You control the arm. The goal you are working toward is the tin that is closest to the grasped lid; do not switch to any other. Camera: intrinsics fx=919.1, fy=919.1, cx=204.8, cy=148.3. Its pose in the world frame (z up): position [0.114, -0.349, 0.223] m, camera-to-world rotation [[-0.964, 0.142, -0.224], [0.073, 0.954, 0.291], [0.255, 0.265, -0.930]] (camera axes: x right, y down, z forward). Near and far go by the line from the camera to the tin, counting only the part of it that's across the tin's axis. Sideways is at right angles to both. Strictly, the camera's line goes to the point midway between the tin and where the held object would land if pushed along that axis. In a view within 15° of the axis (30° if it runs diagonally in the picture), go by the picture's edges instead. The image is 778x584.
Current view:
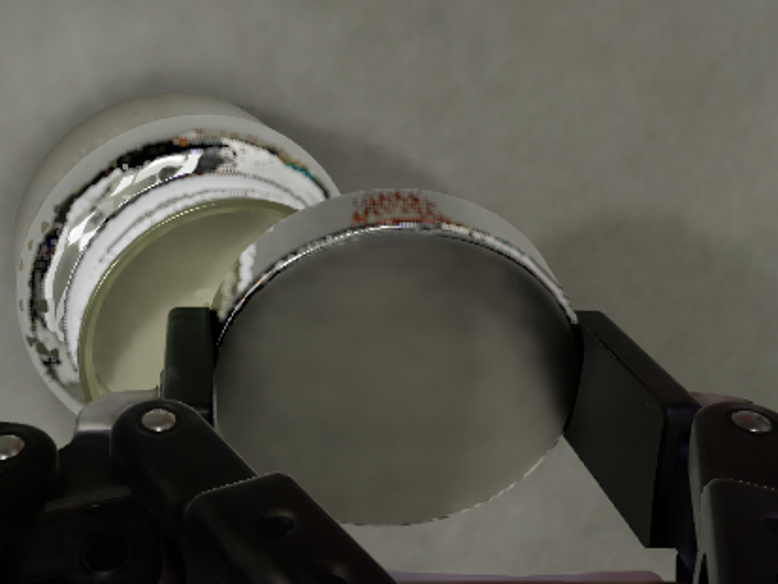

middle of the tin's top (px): x=229, y=343
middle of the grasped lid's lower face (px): x=381, y=345
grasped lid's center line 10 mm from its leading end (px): x=391, y=381
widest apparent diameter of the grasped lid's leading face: 360 px
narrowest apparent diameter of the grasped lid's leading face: 289 px
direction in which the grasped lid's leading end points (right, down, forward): [0.01, -0.42, 0.91]
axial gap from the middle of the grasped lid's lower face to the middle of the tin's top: 24.0 mm
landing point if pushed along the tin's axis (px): x=330, y=290
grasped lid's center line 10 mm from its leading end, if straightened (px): x=407, y=372
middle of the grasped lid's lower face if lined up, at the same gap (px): x=267, y=406

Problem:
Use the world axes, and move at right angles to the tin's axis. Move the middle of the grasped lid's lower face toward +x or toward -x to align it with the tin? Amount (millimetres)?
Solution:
22.0 mm +x

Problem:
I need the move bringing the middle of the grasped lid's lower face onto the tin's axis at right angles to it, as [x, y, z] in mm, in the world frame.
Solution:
[22.0, 7.3, 0.0]

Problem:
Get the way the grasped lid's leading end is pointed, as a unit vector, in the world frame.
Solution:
[-0.27, -0.13, -0.95]

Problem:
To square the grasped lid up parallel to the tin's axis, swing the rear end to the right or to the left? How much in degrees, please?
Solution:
18 degrees right

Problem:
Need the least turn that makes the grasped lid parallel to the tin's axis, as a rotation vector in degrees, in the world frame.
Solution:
[8, -16, 0]
